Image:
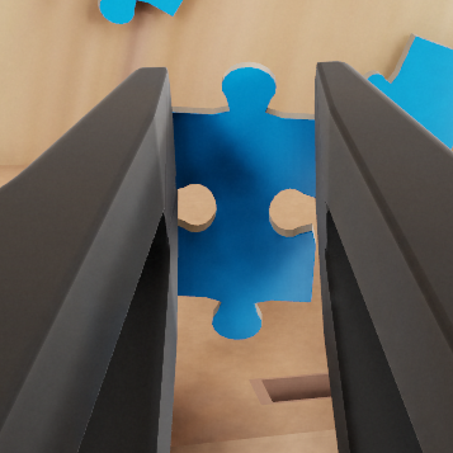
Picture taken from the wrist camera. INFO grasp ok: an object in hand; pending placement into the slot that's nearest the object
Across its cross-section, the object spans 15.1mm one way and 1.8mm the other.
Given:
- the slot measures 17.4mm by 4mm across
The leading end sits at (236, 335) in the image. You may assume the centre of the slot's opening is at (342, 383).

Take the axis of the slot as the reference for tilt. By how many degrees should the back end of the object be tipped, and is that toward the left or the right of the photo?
3°, toward the right.
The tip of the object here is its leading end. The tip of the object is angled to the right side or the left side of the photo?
It is angled to the right side.
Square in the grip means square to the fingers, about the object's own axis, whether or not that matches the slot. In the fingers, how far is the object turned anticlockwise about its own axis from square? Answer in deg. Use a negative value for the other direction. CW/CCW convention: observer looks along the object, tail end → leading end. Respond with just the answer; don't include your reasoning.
-2
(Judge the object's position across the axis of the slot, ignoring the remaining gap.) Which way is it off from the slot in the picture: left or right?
Left
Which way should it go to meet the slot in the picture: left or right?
Right
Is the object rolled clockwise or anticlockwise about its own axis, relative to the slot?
Clockwise
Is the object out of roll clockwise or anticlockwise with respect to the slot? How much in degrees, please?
18° clockwise
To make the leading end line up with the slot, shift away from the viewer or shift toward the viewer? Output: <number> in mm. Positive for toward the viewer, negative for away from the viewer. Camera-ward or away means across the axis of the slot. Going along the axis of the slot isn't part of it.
-1.3
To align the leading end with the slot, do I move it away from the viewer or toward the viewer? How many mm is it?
1.3 mm away
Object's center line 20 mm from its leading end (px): (245, 161)
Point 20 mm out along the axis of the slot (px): (370, 218)
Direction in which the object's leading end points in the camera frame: [-0.06, 0.92, 0.39]
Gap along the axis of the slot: 4.9 mm
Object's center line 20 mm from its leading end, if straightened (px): (256, 162)
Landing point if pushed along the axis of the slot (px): (231, 374)
